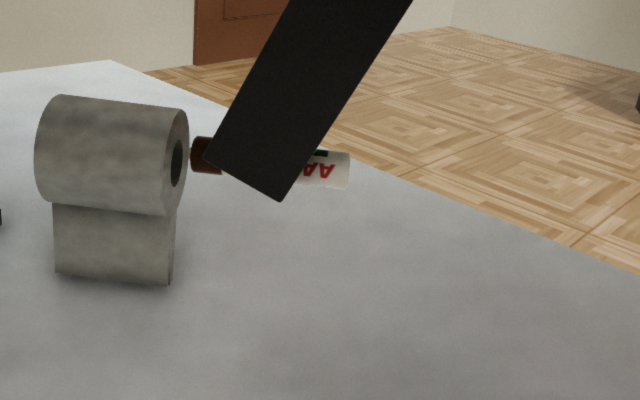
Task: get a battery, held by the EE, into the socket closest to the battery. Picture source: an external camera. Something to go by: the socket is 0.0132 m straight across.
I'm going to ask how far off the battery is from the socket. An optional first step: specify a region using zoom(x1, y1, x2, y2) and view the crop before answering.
zoom(120, 90, 240, 210)
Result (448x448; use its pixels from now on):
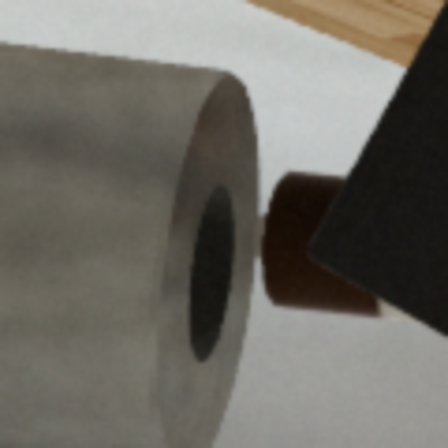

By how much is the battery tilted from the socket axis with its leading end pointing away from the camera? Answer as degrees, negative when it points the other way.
1

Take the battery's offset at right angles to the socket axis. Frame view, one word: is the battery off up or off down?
up

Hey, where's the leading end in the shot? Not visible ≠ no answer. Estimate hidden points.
[259, 236]

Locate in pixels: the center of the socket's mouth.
[212, 273]

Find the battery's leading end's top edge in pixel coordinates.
[266, 172]

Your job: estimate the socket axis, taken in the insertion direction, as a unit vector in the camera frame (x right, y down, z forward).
[-0.99, -0.12, 0.01]

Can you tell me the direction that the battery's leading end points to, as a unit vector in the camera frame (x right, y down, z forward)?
[-0.99, -0.11, 0.03]

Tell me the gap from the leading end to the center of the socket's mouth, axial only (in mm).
3 mm

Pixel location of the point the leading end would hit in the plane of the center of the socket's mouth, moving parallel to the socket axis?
[218, 231]

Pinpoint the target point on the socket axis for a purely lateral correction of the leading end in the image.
[253, 279]
